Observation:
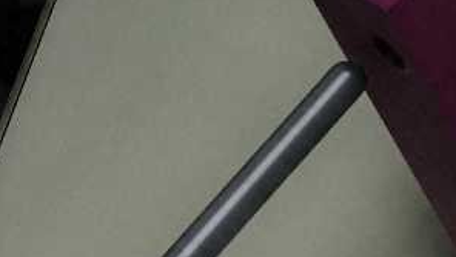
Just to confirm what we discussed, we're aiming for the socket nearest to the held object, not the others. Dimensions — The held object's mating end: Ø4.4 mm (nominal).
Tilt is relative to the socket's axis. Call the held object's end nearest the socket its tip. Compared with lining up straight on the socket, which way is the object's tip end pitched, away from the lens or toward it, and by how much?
Away from the lens, 3°

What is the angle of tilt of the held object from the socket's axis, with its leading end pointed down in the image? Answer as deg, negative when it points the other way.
-3

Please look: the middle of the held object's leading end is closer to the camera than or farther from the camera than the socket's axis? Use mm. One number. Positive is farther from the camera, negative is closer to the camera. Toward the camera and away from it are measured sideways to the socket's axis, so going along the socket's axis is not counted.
7

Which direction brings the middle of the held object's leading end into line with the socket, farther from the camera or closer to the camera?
closer

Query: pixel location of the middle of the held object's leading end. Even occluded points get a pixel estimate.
(359, 66)

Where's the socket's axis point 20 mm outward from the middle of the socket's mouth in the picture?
(257, 182)

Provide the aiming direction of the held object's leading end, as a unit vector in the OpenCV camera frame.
[0.60, -0.72, 0.36]

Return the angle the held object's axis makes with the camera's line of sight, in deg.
73°

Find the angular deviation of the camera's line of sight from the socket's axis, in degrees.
76°

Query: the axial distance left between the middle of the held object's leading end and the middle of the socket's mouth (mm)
2 mm

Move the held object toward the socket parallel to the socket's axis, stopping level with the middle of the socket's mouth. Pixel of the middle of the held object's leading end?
(369, 56)

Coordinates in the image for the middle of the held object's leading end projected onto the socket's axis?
(378, 62)
